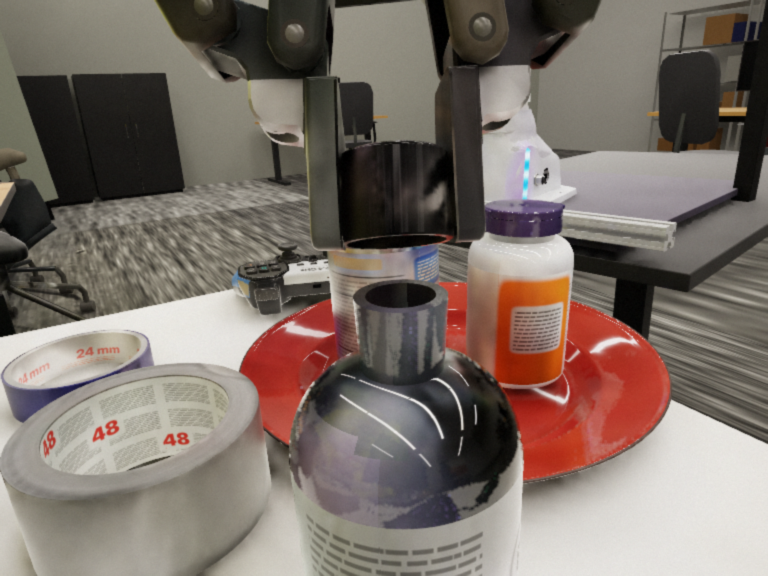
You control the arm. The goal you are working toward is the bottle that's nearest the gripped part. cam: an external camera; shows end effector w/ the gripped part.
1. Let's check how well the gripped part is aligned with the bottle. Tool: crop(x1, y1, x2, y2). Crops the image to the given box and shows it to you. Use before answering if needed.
crop(260, 120, 520, 380)
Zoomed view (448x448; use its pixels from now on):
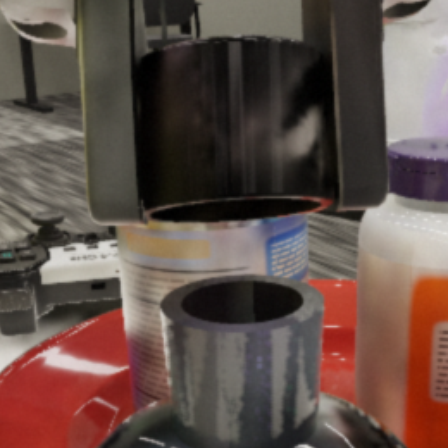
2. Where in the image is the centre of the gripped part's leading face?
(235, 211)
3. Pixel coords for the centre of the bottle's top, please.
(241, 300)
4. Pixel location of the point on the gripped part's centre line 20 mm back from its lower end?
(226, 65)
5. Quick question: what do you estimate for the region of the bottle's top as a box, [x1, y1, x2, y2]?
[160, 274, 324, 331]
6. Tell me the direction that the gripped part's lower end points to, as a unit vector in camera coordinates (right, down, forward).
[0.06, 1.00, -0.03]
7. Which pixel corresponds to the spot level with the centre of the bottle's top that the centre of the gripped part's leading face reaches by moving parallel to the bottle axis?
(238, 292)
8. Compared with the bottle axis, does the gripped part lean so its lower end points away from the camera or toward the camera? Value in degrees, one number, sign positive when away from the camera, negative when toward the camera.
-21
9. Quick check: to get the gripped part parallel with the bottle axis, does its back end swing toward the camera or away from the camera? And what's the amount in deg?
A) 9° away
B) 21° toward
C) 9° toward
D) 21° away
B
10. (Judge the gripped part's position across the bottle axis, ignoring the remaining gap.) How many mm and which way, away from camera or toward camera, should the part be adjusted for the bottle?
3.5 mm toward the camera.
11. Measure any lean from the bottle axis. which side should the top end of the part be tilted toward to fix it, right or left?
right
